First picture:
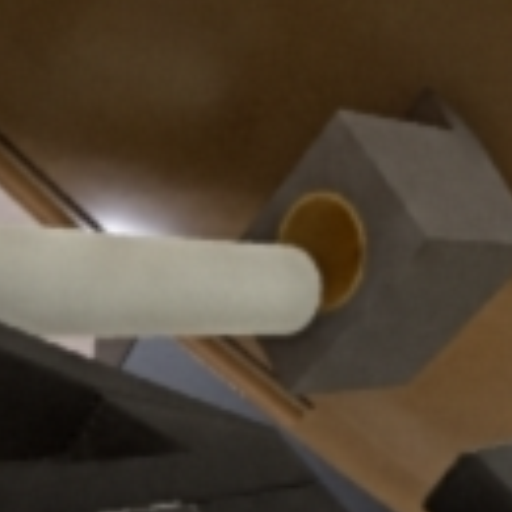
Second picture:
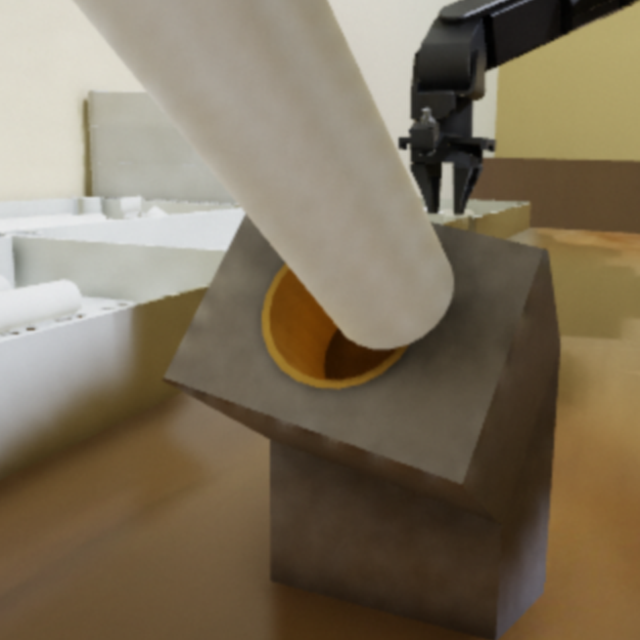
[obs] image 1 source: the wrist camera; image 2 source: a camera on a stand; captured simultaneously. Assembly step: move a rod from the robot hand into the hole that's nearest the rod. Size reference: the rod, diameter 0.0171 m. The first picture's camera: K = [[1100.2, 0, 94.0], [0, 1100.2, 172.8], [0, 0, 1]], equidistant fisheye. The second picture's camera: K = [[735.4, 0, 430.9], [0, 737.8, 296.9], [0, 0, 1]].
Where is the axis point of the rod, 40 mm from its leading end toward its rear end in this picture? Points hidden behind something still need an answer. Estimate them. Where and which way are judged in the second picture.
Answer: (252, 67)

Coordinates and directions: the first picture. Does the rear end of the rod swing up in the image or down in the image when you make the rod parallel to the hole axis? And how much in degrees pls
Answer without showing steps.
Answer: down, 0.5 deg

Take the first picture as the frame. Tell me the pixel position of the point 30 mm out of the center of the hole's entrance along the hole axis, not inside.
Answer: (206, 246)

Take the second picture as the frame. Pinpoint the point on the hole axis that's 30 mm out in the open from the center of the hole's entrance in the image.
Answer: (252, 198)

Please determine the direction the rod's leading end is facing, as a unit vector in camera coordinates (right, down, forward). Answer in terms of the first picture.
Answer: [0.73, 0.09, 0.68]

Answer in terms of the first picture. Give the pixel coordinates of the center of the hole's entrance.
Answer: (319, 252)

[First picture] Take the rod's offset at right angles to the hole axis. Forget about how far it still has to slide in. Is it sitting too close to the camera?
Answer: No

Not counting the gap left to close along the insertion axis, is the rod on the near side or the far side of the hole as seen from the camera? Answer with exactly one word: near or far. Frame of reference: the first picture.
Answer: far

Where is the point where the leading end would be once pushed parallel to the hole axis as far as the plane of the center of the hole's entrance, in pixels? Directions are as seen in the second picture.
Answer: (400, 305)

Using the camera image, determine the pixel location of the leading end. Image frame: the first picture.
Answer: (285, 289)

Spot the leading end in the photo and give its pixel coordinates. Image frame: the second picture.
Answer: (391, 291)

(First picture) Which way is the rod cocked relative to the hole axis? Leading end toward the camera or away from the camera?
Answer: away

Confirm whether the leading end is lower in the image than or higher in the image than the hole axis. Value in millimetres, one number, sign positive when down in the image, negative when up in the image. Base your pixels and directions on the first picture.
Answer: +7.6

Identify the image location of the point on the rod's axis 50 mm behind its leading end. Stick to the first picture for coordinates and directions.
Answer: (101, 284)

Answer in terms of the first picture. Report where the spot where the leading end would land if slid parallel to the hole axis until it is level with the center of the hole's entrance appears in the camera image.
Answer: (302, 289)

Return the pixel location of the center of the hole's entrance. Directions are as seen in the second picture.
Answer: (341, 307)
